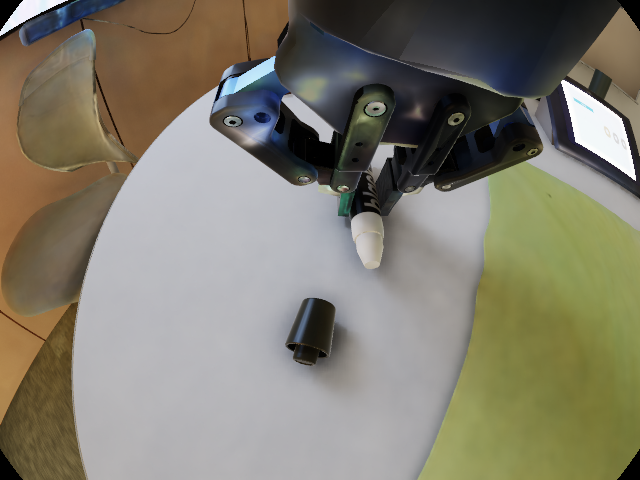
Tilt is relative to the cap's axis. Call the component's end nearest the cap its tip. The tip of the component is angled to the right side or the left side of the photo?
It is angled to the right side.
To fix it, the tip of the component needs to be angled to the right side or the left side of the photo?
It needs to be angled to the left side.
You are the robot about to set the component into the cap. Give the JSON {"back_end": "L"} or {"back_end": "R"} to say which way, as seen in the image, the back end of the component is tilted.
{"back_end": "L"}
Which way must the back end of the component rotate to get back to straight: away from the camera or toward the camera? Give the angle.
Away from the camera, 3°
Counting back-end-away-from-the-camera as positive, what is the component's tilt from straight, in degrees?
-3 degrees
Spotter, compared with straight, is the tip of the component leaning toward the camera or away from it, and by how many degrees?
Away from the camera, 3°
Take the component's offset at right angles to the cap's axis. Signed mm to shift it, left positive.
21.5 mm
